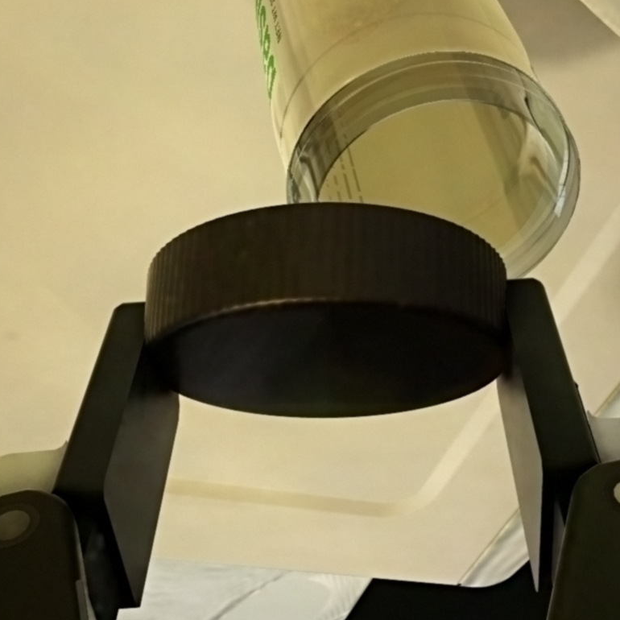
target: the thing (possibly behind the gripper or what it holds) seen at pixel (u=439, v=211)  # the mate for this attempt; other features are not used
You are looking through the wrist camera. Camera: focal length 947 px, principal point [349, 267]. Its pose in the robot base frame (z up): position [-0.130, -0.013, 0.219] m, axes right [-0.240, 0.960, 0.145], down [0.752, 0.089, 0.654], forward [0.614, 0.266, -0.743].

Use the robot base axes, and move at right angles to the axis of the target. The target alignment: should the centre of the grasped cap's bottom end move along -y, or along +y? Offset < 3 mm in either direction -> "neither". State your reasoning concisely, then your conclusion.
Move right ≈ 19.0 mm, along [-0.45, 0.89, 0.00]
Move farther from the camera ≈ 1.9 mm, along [0.89, 0.45, 0.00]
y: 19.0 × 0.89 + 1.9 × 0.45 = 17.8 mm
So: +y

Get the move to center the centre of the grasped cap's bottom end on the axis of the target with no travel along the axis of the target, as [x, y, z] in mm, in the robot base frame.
[-7.0, 17.8, 0.0]

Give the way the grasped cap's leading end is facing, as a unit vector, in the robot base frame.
[-0.42, 0.01, -0.91]

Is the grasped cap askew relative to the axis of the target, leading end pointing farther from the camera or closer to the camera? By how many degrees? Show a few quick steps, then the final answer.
If it were straight, the grasped cap would be seen about 43° from end-on
It's seen about 66° from end-on
Its back end leans 66 - 43 = 23° farther from the camera, so its leading end points closer to the camera
So: 23° closer

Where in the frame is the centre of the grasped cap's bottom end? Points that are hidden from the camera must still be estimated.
[327, 285]

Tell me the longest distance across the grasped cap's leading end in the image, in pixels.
359

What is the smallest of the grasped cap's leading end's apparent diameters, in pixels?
145

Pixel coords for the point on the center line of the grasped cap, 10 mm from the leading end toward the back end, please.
[328, 350]

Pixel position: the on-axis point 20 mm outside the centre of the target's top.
[470, 299]

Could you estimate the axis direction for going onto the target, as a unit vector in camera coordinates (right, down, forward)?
[-0.14, -0.65, 0.74]

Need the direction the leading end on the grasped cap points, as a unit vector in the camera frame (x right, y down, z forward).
[-0.02, -0.91, 0.42]

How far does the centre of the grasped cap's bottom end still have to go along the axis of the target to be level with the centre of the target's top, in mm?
11.5 mm

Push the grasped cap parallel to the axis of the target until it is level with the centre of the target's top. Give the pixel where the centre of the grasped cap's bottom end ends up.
[318, 235]

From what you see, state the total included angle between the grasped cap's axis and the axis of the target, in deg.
25
